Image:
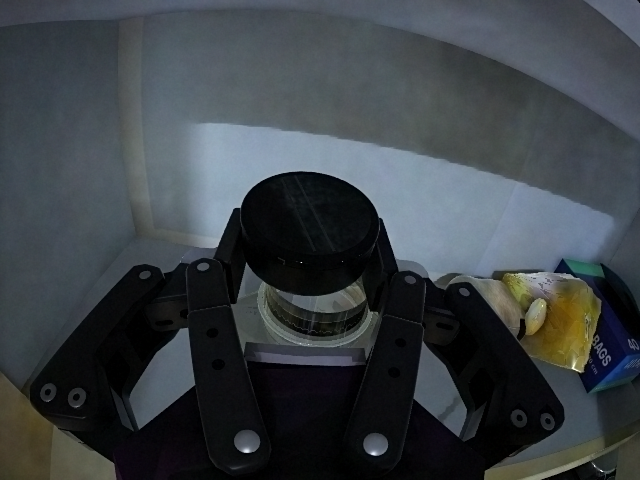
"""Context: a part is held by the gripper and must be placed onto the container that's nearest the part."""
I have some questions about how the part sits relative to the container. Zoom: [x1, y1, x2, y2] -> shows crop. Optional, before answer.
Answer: [190, 150, 480, 440]
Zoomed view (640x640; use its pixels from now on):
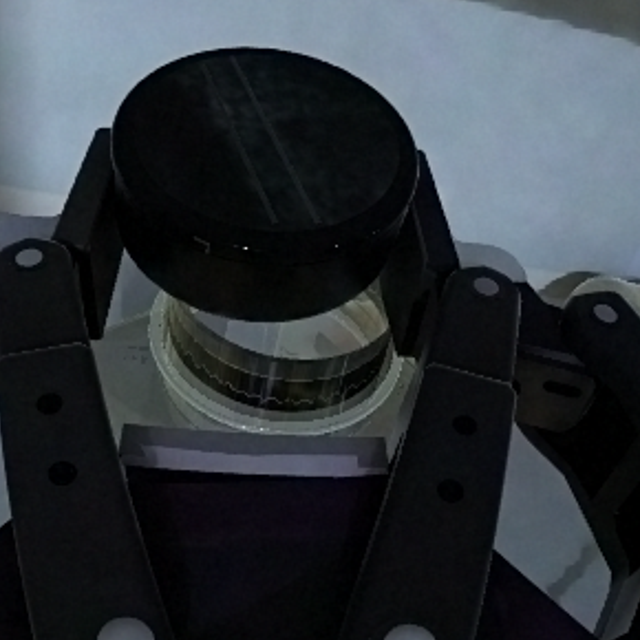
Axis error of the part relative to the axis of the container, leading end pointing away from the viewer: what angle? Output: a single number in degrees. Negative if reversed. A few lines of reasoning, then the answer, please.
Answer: If it were straight, the part would be seen about 55° from end-on
It's seen about 44° from end-on
Its back end leans 55 - 44 = 11° toward the viewer, so its leading end points away from the viewer
Answer: 11
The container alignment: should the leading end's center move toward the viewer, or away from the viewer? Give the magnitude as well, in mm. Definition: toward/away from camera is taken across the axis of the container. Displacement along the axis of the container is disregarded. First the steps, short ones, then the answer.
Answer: Leading end at (256, 206), container at (289, 274)
Gap along the axis ≈ 12.7 mm
Pushed straight on, it lands at (249, 256)
Its miss has a component of 11.0 px away from the viewer
Scale that way ≈ 3.14 px/mm
Offset = 11.0 / 3.14 = 3.5 mm
Answer: 3.5 mm toward
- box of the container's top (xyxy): [167, 204, 407, 366]
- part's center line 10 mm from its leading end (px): (262, 169)
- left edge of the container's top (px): (169, 253)
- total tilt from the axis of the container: 11°
